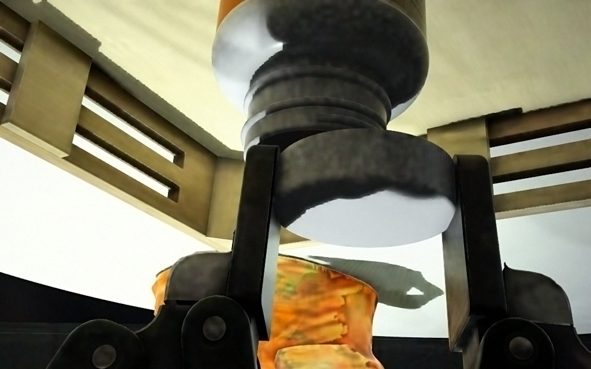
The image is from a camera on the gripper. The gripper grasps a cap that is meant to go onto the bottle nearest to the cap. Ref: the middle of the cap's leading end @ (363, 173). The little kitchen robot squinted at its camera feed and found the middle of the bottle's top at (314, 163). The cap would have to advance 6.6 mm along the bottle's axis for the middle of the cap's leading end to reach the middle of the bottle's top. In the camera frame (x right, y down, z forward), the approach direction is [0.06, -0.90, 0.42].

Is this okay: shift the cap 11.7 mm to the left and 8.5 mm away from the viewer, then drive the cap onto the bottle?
Yes. It's already straight, so go ahead.
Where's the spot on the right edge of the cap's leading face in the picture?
(454, 176)
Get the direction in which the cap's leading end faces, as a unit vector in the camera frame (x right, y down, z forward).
[0.06, -0.90, 0.42]
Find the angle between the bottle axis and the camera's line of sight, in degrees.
62.8 degrees
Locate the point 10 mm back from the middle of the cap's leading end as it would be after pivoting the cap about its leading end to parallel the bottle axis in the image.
(363, 213)
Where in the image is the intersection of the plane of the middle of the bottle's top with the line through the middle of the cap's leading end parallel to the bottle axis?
(364, 147)
